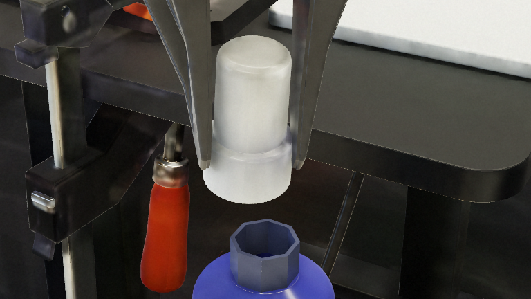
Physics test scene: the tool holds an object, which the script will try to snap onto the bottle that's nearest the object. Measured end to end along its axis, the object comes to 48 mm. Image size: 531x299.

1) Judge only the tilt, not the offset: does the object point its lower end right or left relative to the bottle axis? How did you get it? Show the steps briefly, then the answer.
Lower end at x=246, y=176
30 mm back along its center line: x=250, y=100
If it were straight, that would be at x=247, y=97
The difference has a component of 3.4 px right
At about 3.2 px/mm, that's 3.4 / 3.2 = 1.1 mm
Its rear end leans asin(1.1 / 30) = 2° that way, so its lower end points left
=> left

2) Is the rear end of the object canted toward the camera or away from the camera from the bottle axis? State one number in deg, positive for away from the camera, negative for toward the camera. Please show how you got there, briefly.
Lower end at x=246, y=176
30 mm back along its center line: x=250, y=100
If it were straight, that would be at x=247, y=97
The difference has a component of 3.1 px toward the camera
At about 1.59 px/mm, that's 3.1 / 1.59 = 1.9 mm
Its rear end leans asin(1.9 / 30) = 4° that way, so its lower end points away from the camera
=> -4
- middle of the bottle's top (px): x=264, y=239
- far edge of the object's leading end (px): x=247, y=150
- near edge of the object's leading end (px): x=246, y=204
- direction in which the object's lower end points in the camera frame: [-0.05, 0.81, 0.59]
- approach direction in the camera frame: [-0.02, 0.84, 0.53]
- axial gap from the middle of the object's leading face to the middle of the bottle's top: 25.3 mm
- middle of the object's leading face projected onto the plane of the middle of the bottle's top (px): x=246, y=238
